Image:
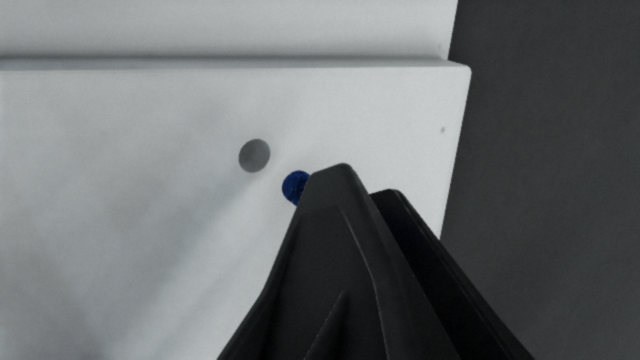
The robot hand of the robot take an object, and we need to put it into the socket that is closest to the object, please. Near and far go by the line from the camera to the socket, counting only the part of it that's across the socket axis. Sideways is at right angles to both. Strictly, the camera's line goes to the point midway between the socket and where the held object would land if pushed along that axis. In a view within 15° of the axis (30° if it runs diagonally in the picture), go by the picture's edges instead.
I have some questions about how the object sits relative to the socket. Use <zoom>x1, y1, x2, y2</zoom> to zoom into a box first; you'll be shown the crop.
<zoom>220, 120, 340, 240</zoom>
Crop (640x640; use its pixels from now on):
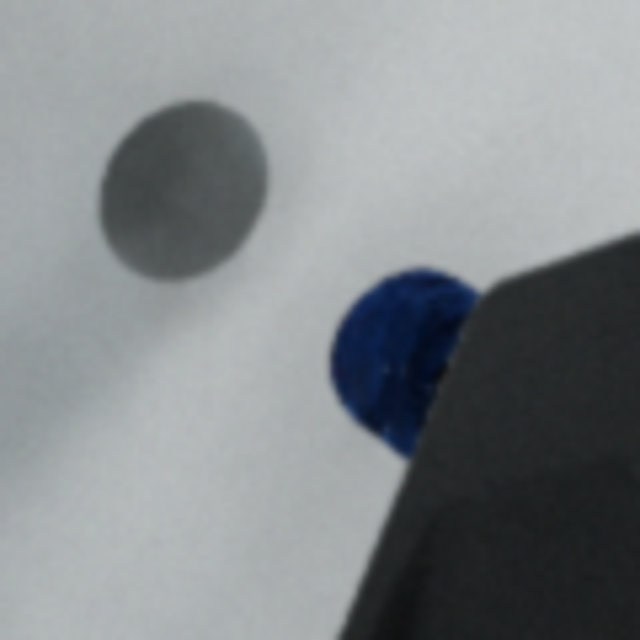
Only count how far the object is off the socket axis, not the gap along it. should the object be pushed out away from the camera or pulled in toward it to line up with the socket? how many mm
pulled in toward the camera, 5.1 mm
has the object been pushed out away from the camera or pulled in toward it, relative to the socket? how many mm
pushed out away from the camera, 5.1 mm
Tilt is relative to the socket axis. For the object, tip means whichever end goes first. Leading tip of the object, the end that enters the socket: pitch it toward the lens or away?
Toward the lens
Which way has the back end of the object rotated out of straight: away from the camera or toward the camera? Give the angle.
Toward the camera, 8°
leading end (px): [405, 349]
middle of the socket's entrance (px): [186, 192]
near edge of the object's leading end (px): [340, 305]
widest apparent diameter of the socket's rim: 187 px
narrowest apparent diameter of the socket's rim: 154 px
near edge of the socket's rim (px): [120, 147]
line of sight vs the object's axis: 31°
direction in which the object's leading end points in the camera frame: [-0.46, -0.28, 0.85]
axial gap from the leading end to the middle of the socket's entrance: 14.5 mm
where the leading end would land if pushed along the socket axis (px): [253, 246]
